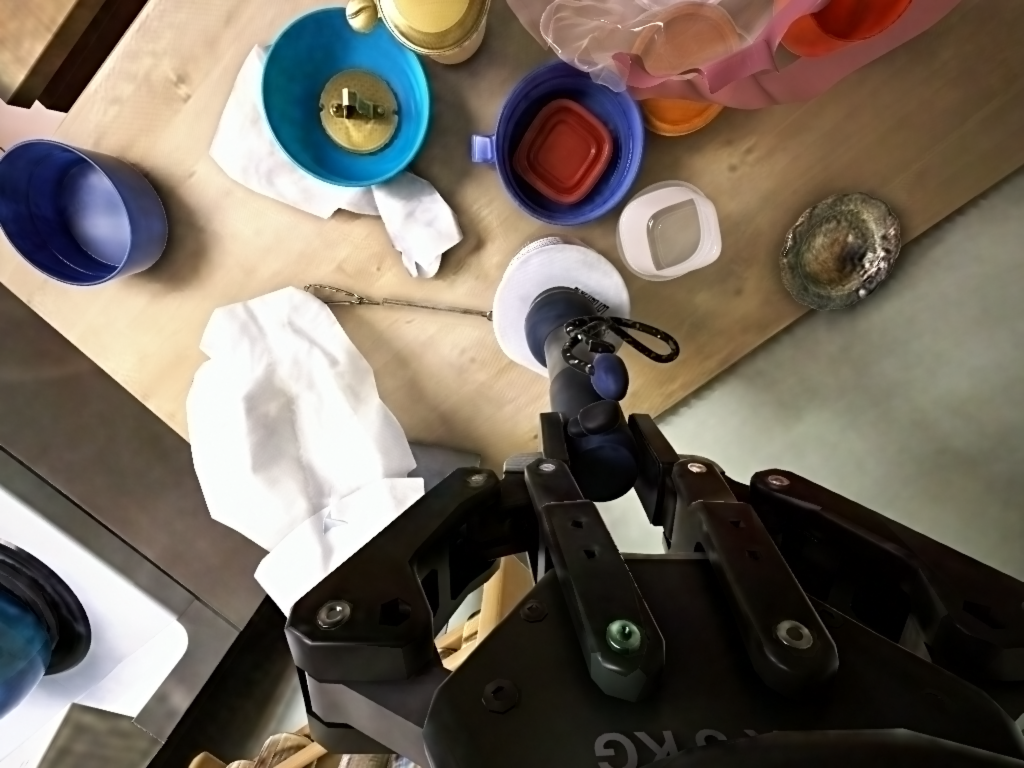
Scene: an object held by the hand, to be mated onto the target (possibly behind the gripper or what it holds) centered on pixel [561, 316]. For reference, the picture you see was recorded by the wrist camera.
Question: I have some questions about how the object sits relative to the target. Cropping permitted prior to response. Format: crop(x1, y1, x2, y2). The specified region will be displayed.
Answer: crop(450, 130, 740, 420)
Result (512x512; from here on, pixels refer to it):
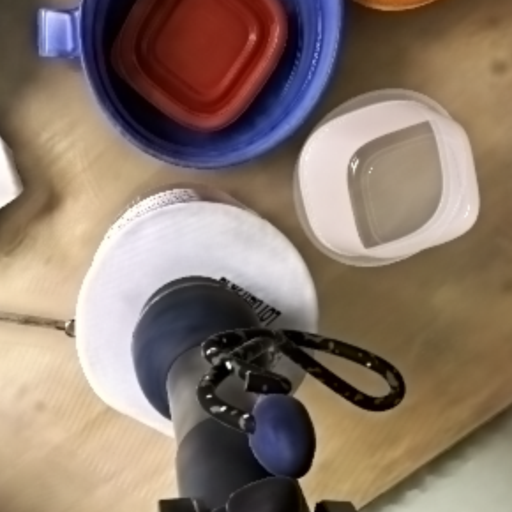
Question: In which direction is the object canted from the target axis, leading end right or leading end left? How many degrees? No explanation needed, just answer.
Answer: 2° left
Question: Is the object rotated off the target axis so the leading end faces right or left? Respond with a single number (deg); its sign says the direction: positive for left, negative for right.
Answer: 2
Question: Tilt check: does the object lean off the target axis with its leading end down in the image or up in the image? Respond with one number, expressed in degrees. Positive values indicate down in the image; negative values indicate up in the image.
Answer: -6
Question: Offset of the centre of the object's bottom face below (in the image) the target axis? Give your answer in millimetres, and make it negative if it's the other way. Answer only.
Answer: -1
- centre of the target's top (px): (196, 328)
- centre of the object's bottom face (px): (193, 330)
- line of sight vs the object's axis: 19°
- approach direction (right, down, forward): [0.04, -0.35, 0.94]
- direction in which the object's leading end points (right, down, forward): [0.00, -0.45, 0.89]
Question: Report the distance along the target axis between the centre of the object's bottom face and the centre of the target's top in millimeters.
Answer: Hard to tell from nearly end-on: probably 0 to 18 mm. A side view would help.
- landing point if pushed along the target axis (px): (192, 327)
